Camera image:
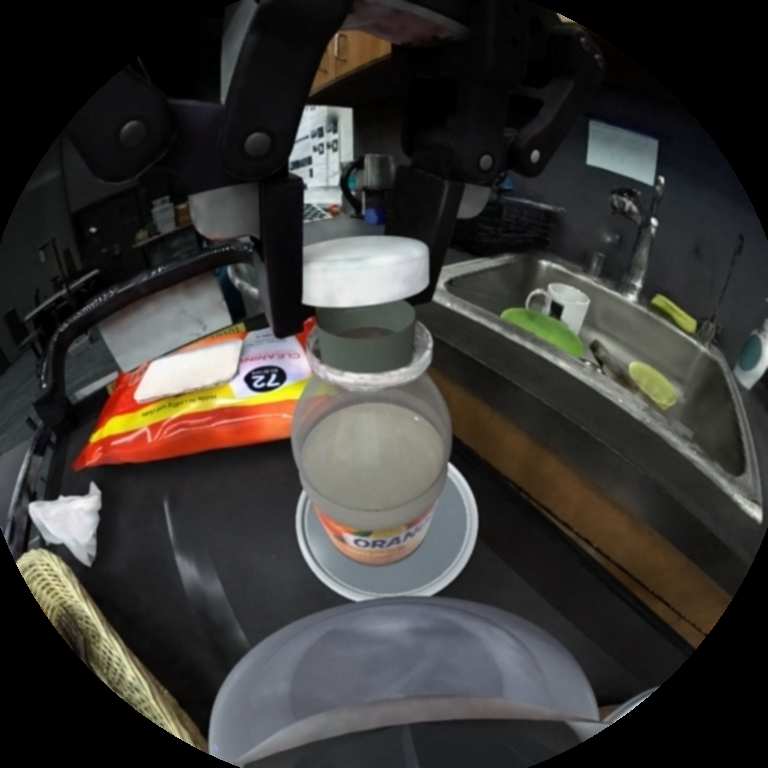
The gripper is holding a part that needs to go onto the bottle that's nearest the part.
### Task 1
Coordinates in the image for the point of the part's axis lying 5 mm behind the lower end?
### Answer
[356, 262]
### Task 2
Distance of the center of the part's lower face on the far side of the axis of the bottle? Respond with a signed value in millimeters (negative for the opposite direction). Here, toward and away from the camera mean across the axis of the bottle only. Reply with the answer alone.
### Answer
1.4
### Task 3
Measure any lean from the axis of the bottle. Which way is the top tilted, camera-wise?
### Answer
Away from the camera.
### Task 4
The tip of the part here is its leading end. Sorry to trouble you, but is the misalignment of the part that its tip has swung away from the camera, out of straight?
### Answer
No
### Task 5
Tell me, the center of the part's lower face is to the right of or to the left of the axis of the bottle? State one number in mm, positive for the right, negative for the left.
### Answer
-2.2
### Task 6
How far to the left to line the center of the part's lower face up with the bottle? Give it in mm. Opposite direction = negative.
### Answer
-2.2
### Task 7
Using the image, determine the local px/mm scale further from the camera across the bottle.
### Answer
1.9
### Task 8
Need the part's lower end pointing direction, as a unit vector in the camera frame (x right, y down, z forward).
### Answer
[0.05, 0.79, 0.61]
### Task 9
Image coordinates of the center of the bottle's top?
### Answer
[368, 335]
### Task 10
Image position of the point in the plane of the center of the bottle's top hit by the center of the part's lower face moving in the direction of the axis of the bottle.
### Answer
[360, 332]
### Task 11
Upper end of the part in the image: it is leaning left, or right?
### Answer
left
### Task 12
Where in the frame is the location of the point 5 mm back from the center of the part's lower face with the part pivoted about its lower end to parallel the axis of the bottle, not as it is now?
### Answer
[357, 263]
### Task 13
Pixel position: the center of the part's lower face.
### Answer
[357, 281]
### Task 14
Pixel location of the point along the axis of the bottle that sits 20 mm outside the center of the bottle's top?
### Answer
[366, 264]
